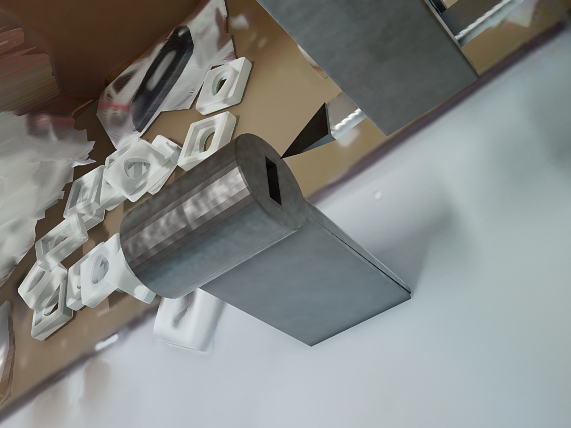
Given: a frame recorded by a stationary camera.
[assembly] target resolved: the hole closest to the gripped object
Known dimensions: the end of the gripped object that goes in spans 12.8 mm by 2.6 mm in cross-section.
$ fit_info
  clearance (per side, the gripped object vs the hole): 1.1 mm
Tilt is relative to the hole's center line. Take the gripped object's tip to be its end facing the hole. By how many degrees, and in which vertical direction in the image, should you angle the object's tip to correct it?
4° up
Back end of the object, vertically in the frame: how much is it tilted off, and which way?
4°, up
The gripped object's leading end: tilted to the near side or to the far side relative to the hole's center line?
far side
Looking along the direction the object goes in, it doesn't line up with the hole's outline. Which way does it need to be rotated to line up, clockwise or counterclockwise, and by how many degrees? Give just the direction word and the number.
counterclockwise 6
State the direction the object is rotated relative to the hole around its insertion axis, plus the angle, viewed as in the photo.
clockwise, 6°
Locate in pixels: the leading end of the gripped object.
(279, 159)
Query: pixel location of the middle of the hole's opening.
(273, 180)
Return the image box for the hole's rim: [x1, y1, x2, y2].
[264, 155, 281, 206]
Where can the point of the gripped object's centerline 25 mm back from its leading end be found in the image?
(355, 101)
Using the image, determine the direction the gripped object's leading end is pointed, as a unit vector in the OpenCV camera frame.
[-0.72, 0.51, 0.47]
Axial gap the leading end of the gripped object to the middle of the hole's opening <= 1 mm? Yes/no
no
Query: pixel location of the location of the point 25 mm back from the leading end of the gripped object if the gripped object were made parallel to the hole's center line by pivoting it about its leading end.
(361, 106)
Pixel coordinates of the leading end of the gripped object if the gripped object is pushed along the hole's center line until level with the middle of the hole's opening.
(265, 168)
